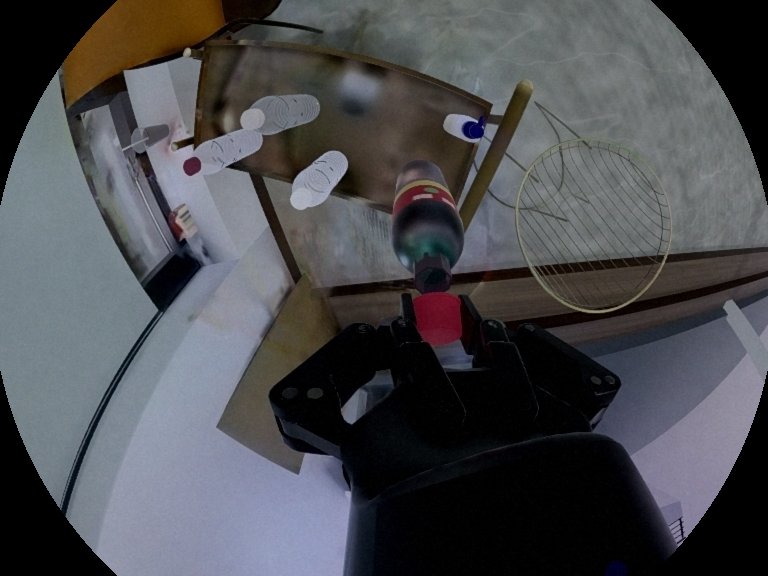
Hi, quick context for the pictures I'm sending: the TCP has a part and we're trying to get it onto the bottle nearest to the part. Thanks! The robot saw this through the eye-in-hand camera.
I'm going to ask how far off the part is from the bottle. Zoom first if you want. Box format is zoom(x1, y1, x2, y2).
zoom(390, 240, 510, 360)
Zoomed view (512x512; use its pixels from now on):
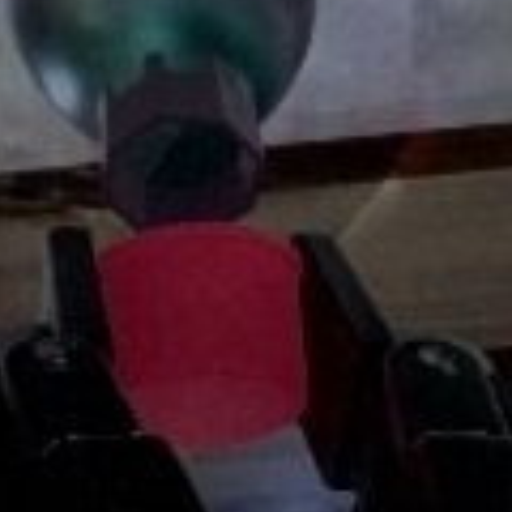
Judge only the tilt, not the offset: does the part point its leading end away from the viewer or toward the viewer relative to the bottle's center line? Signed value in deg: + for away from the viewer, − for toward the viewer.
-17.7
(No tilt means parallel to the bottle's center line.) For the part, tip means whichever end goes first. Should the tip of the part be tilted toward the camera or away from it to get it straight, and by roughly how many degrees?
Away from the camera, 17.7°
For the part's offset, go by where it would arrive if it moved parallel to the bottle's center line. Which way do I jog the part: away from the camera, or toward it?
toward
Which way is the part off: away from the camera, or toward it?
away
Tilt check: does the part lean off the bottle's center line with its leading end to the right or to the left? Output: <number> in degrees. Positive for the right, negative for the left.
1.7
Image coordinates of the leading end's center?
x=192, y=281
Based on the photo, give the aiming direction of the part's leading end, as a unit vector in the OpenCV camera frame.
[0.03, -0.84, 0.54]
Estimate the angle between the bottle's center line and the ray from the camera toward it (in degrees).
38.8
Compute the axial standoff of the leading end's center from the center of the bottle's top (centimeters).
1.7
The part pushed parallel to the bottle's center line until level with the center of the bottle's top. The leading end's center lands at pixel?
x=184, y=205
